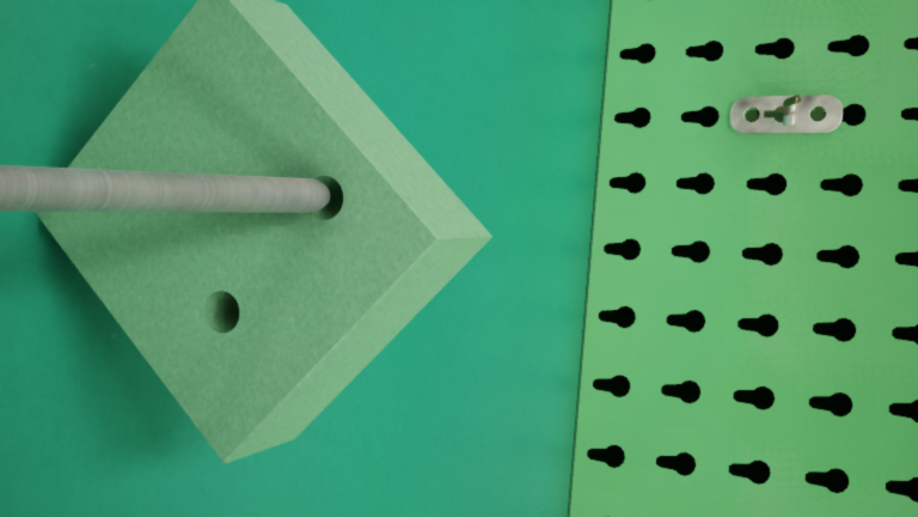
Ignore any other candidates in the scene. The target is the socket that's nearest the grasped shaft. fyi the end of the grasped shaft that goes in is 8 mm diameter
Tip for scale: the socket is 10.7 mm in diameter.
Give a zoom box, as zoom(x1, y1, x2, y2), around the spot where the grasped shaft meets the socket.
zoom(220, 140, 370, 290)
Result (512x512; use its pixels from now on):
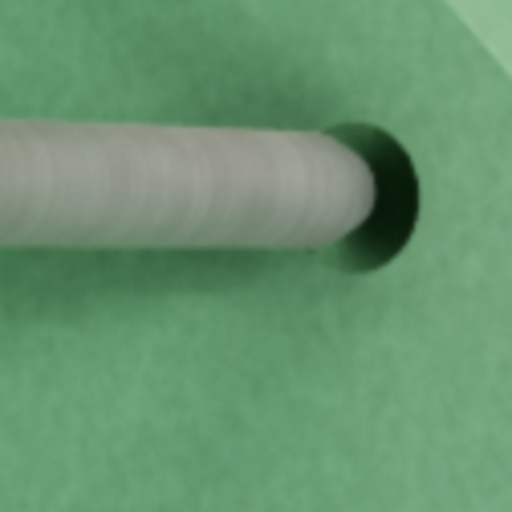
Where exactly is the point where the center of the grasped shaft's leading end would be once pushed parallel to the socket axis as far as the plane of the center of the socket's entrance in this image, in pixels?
(361, 191)
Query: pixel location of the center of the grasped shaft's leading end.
(345, 190)
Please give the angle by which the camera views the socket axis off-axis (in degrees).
30°
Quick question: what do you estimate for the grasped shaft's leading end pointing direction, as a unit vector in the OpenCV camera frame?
[0.52, -0.03, 0.85]
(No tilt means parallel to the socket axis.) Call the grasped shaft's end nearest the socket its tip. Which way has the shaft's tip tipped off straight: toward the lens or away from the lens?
Toward the lens, by 9°.
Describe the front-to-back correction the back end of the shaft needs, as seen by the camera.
Leaning toward the camera
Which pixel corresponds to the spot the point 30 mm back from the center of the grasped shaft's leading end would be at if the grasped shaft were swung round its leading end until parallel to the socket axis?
(104, 182)
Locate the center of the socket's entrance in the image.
(353, 198)
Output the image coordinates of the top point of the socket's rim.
(355, 121)
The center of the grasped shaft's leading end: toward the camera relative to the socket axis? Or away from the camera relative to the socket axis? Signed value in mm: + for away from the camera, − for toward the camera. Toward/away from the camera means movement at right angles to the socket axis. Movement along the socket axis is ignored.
-0.6
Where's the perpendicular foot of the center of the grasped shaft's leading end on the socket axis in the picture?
(337, 197)
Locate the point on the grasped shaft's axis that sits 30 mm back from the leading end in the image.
(47, 183)
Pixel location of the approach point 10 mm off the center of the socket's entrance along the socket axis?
(279, 195)
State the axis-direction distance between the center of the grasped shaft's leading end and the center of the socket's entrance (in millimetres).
2.3 mm
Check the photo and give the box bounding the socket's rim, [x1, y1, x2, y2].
[288, 121, 419, 274]
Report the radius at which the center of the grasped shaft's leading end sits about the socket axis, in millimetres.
0.8 mm
